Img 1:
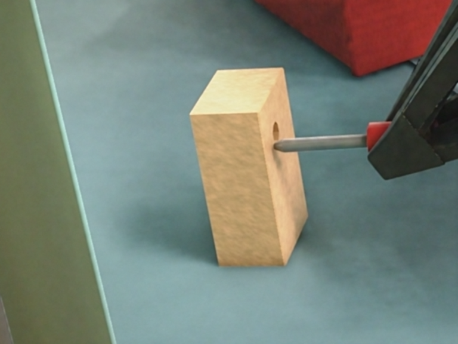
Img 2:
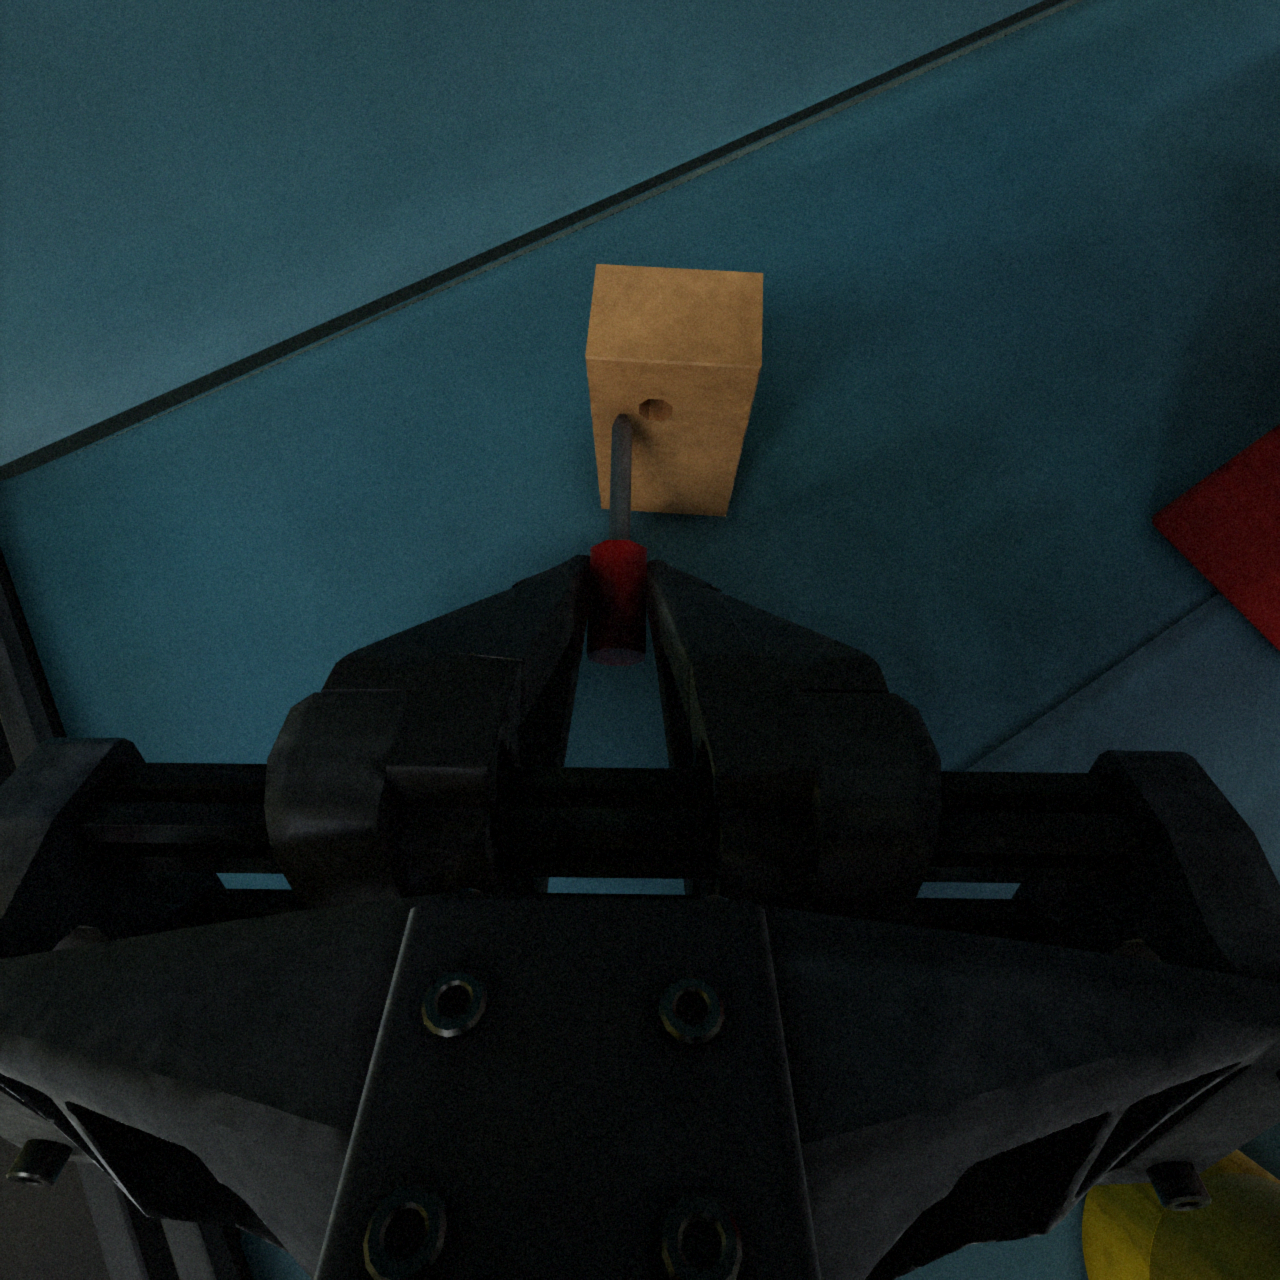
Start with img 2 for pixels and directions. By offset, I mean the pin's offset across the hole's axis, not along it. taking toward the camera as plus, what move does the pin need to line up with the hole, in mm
+2 mm
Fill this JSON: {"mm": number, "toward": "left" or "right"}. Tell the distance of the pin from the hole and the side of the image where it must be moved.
{"mm": 8, "toward": "right"}
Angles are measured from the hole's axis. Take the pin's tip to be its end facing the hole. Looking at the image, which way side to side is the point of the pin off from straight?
Left
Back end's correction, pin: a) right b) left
b
